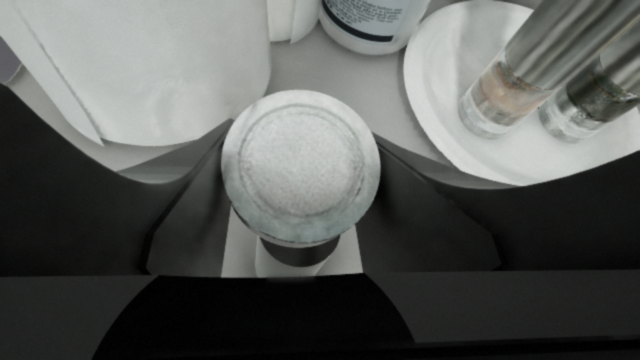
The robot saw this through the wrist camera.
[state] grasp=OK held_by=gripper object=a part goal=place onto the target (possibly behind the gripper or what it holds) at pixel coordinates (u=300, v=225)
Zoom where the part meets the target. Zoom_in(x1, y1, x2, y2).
zoom_in(140, 70, 430, 360)
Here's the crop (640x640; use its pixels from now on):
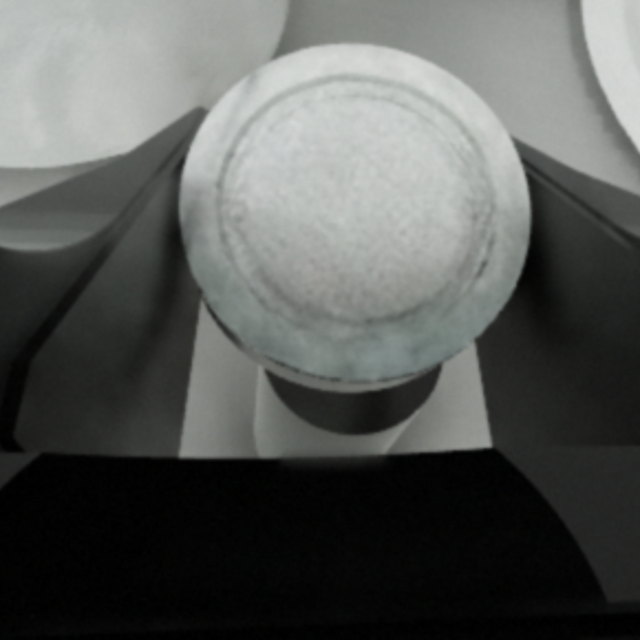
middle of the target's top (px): (353, 342)
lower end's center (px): (349, 232)
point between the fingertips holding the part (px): (330, 132)
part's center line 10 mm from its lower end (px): (357, 210)
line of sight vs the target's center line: 19 deg
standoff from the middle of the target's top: 79.1 mm
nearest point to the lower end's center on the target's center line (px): (423, 163)
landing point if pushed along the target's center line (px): (306, 391)

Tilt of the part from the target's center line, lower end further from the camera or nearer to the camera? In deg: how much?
further, 10 deg

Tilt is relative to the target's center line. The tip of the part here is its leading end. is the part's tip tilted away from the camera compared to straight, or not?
yes

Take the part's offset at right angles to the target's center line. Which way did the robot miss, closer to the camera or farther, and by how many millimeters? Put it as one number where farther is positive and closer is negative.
-13.5 mm

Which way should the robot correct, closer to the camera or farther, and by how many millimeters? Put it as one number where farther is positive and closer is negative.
+13.5 mm
